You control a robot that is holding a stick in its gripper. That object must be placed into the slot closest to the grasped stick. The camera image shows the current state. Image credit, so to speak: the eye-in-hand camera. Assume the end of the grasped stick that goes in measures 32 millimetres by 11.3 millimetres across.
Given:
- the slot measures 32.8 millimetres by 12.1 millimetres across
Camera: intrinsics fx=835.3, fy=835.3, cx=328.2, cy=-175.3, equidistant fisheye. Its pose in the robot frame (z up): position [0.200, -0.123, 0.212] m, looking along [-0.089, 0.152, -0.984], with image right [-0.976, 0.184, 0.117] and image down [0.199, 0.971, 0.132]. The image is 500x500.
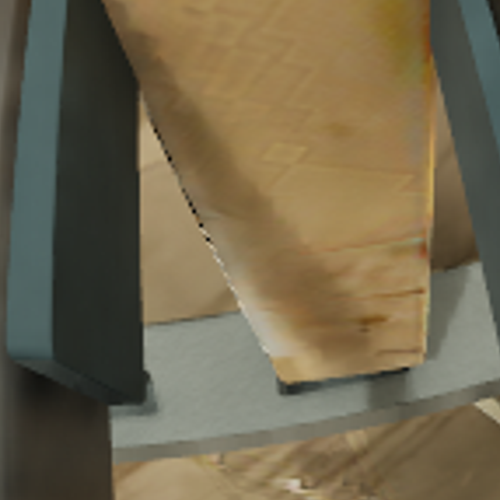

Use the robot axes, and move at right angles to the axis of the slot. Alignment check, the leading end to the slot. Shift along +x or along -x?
+x

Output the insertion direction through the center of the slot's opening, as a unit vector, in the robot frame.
[0.01, 0.82, -0.57]

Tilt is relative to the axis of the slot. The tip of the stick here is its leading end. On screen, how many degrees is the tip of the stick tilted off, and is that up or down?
5°, down

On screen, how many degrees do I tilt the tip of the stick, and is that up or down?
5°, up

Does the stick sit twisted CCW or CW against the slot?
It sits twisted 4° CW.

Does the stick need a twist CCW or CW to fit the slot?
It needs a 4° twist CCW.

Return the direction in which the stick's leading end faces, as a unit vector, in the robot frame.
[0.02, 0.87, -0.50]

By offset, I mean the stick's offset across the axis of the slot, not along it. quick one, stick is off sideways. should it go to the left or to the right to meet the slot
to the left

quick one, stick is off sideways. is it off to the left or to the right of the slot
to the right
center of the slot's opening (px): (340, 362)
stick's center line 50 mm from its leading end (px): (332, 279)
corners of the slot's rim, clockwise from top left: (270, 352), (399, 326), (411, 370), (278, 397)
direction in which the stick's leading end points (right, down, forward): [0.08, 0.78, 0.62]
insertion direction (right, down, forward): [0.08, 0.72, 0.69]
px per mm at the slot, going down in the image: 3.8

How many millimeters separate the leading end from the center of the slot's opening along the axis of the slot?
Can't tell exactly from nearly end-on: probably 14 to 36 mm. A look from the side would settle it.
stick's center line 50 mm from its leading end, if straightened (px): (334, 303)
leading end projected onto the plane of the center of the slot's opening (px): (355, 366)
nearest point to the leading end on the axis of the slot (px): (334, 349)
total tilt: 5°
